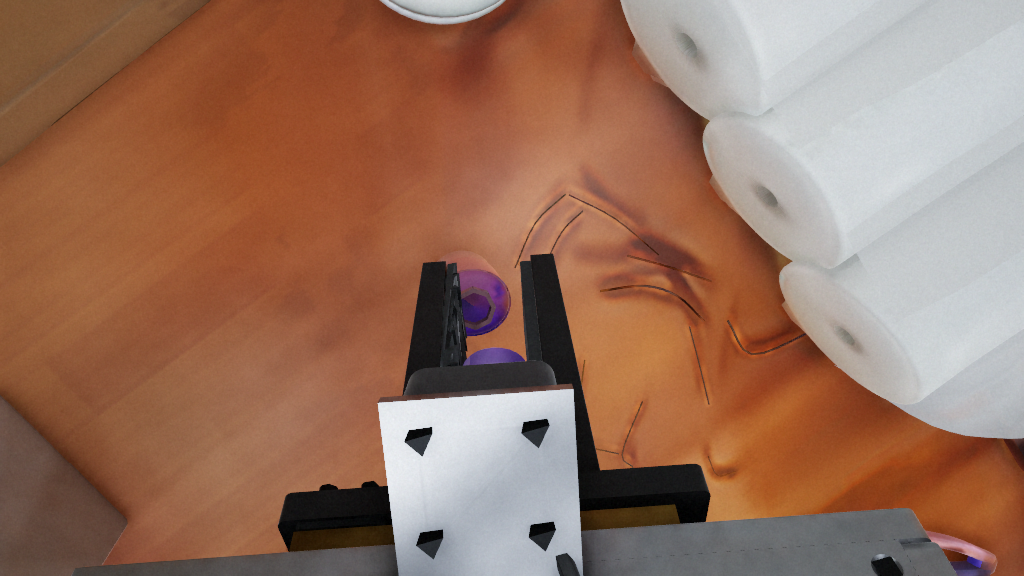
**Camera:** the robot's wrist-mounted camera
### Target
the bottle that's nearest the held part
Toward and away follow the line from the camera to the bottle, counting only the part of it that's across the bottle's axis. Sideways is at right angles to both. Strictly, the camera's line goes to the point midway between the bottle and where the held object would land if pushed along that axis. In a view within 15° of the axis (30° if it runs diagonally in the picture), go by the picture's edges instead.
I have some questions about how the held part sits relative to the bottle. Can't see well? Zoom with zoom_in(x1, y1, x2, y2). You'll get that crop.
zoom_in(370, 260, 560, 450)
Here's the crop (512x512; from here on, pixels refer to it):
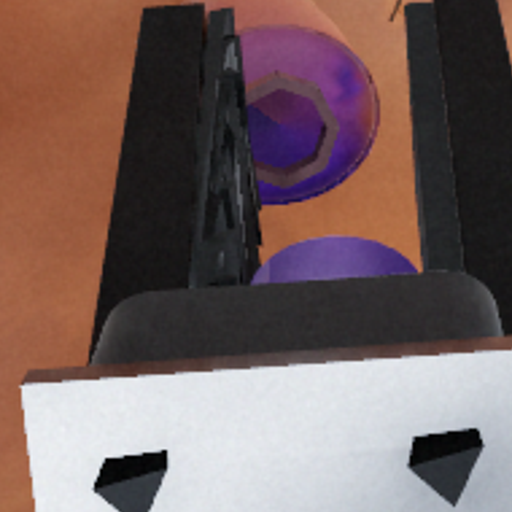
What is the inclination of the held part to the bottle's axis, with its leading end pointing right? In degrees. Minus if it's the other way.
13
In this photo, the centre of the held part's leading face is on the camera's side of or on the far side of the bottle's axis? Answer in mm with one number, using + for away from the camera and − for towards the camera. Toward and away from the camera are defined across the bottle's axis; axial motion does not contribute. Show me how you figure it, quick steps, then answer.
Leading end at [336, 290], bottle at [282, 132]
Gap along the axis ≈ 35.9 mm
Pushed straight on, it lands at [300, 196]
Its miss has a component of 65.8 px away from the camera
Scale that way ≈ 8.12 px/mm
Offset = 65.8 / 8.12 = 8.1 mm
Answer: 8.1
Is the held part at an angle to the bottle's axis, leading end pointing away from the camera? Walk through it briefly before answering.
Leading end at [336, 290]
10 mm back along its center line: [339, 362]
If it were straight, that would be at [349, 323]
The difference has a component of 35.8 px away from the camera
At about 9.82 px/mm, that's 35.8 / 9.82 = 3.6 mm
Its tail end leans asin(3.6 / 10) = 21° that way, so its leading end points towards the camera
Answer: no
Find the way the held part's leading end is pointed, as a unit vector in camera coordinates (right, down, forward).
[-0.04, -0.59, 0.80]
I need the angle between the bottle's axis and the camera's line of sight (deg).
14 degrees
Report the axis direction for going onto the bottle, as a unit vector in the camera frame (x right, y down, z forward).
[-0.14, -0.20, 0.97]
